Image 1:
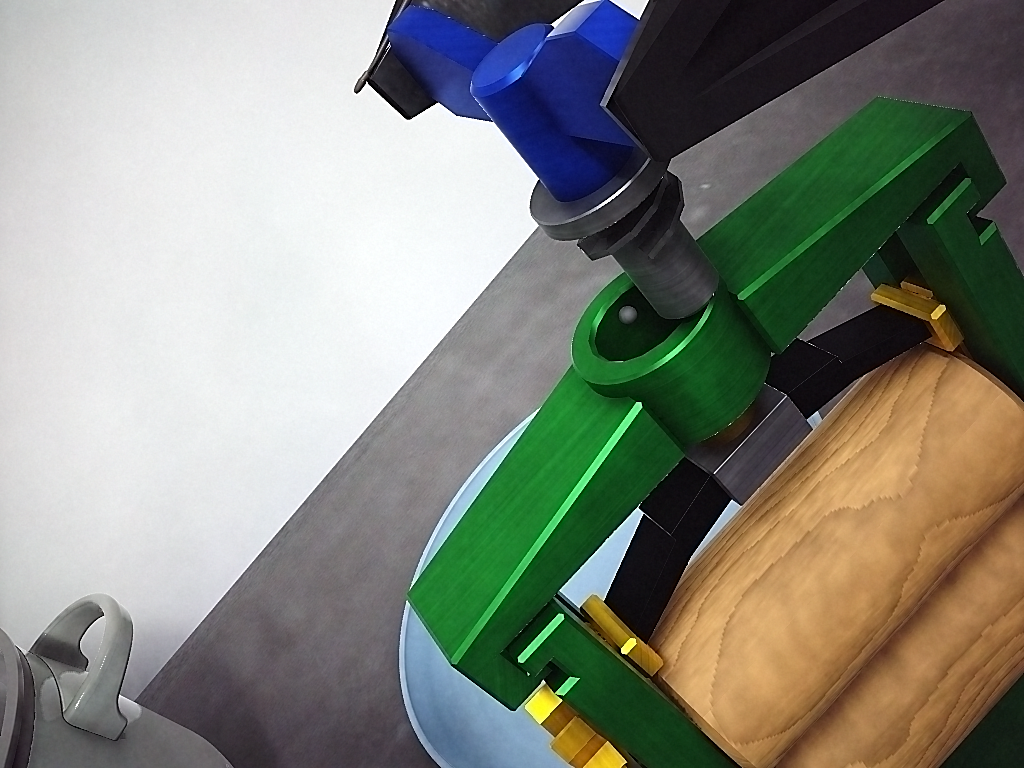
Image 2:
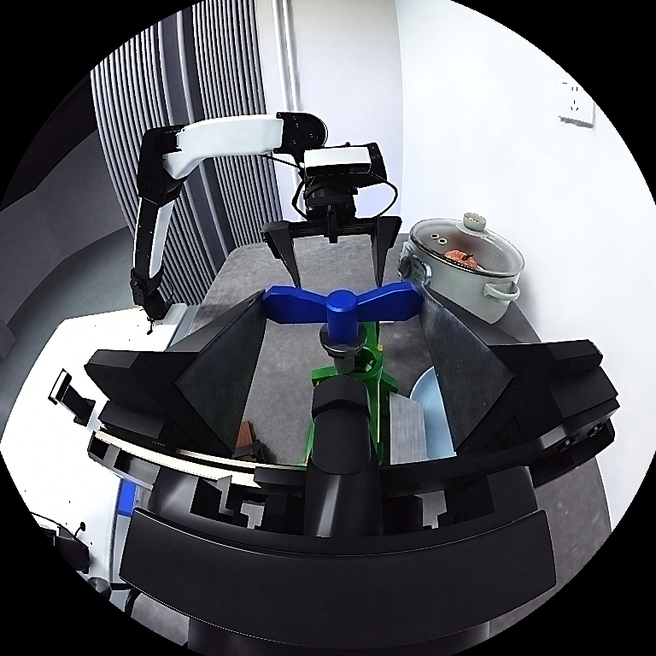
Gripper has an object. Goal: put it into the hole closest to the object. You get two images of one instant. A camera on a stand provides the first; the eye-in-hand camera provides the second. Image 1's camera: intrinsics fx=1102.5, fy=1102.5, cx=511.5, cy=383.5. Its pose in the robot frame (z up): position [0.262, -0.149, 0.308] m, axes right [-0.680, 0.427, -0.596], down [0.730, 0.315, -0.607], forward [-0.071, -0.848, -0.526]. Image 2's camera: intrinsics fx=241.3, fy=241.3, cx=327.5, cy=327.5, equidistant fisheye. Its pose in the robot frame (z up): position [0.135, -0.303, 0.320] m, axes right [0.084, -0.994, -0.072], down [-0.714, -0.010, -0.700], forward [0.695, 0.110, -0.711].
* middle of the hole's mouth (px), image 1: [640, 314]
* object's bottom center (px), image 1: [691, 297]
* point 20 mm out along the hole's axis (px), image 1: [575, 236]
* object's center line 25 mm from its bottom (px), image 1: [611, 191]
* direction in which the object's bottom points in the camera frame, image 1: [0.59, 0.62, 0.52]
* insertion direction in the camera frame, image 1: [0.60, 0.61, 0.53]
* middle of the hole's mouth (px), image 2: [359, 359]
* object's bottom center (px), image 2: [344, 366]
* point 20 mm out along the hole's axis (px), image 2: [359, 337]
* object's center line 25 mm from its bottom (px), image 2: [343, 339]
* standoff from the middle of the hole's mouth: 1 mm
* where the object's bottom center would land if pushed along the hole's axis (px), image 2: [344, 367]
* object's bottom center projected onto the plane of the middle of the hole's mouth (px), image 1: [693, 300]

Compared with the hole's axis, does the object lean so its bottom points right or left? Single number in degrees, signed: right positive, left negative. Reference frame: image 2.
0

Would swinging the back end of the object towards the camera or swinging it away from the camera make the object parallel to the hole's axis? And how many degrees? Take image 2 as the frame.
1° away

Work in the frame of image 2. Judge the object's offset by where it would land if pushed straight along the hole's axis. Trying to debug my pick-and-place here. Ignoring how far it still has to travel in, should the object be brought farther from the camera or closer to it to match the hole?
Farther

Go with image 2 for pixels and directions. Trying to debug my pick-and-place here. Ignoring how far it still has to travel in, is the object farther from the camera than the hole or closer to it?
Closer
